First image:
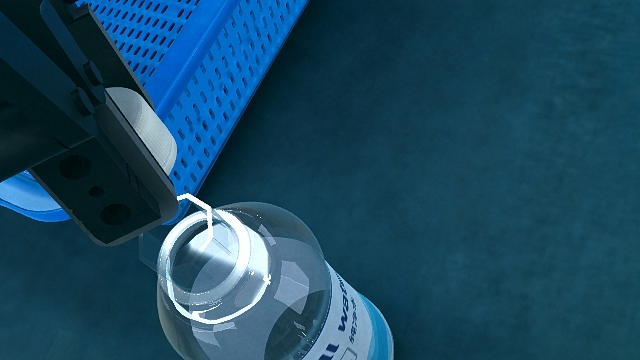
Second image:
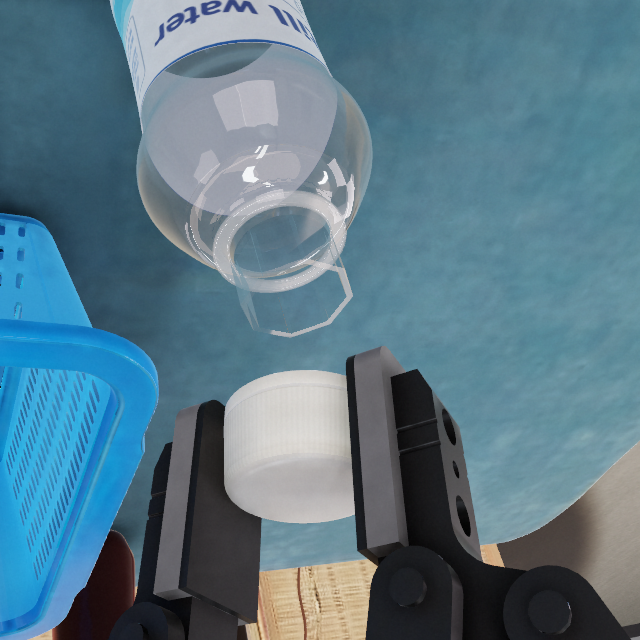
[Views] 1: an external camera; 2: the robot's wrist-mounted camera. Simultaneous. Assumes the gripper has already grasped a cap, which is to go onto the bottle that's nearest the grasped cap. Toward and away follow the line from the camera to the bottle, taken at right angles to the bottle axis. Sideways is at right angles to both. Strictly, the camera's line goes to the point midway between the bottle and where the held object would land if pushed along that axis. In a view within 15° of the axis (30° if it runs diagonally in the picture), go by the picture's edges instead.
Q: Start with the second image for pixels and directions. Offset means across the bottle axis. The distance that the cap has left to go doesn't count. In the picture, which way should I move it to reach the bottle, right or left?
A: right
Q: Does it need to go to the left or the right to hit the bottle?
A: right
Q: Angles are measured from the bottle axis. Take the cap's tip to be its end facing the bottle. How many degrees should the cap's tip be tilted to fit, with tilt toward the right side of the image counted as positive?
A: -13°
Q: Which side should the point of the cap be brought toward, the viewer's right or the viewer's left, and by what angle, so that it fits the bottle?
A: The viewer's left, 13°
